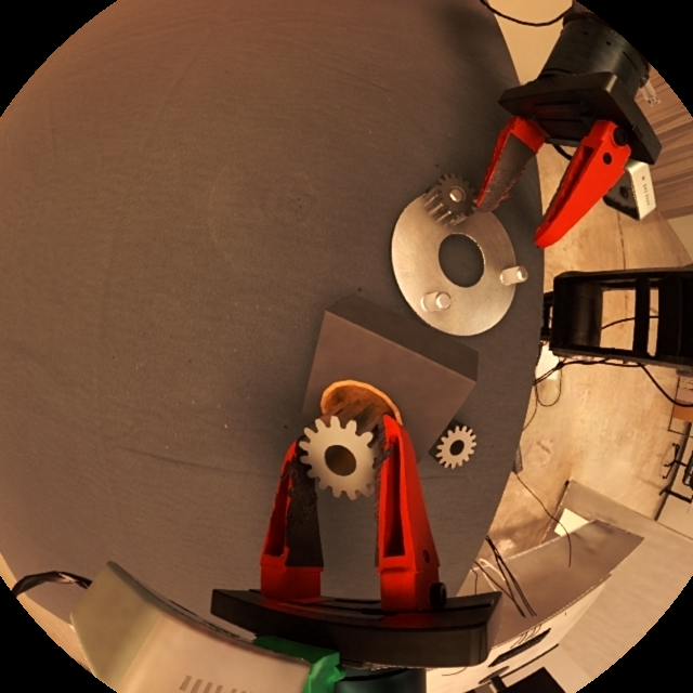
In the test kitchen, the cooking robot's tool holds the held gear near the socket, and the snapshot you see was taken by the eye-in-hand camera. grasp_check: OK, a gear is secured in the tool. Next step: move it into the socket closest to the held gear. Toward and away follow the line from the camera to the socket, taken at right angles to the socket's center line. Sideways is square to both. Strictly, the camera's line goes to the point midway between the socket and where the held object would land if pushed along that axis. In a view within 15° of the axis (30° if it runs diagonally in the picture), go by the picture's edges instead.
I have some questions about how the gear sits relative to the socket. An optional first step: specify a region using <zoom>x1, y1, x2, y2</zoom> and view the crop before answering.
<zoom>290, 370, 450, 530</zoom>
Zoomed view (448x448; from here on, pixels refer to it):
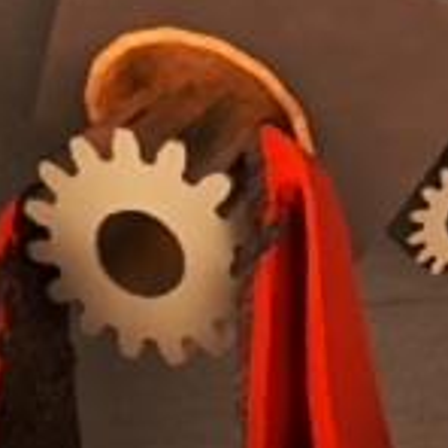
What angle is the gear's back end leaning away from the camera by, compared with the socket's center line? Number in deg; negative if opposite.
-18.2
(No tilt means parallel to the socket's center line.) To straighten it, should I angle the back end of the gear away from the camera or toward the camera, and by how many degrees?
Away from the camera, 18.2 degrees
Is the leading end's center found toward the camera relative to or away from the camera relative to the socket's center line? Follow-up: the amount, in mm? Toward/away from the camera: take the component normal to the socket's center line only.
toward, 4.0 mm
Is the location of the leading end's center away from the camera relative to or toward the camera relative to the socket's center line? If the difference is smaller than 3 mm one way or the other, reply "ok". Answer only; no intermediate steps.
toward
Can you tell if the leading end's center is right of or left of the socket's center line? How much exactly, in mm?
right, 6.3 mm
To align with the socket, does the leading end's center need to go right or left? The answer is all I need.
left
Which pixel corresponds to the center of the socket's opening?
(193, 134)
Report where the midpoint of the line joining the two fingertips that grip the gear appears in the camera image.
(159, 183)
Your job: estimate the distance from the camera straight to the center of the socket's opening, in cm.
16.2 cm
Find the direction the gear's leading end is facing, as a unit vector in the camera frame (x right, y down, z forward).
[0.40, -0.10, 0.91]
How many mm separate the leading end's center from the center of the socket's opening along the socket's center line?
15.8 mm
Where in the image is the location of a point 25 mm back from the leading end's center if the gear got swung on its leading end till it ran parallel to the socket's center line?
(137, 291)
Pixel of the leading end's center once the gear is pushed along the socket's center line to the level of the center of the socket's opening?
(228, 138)
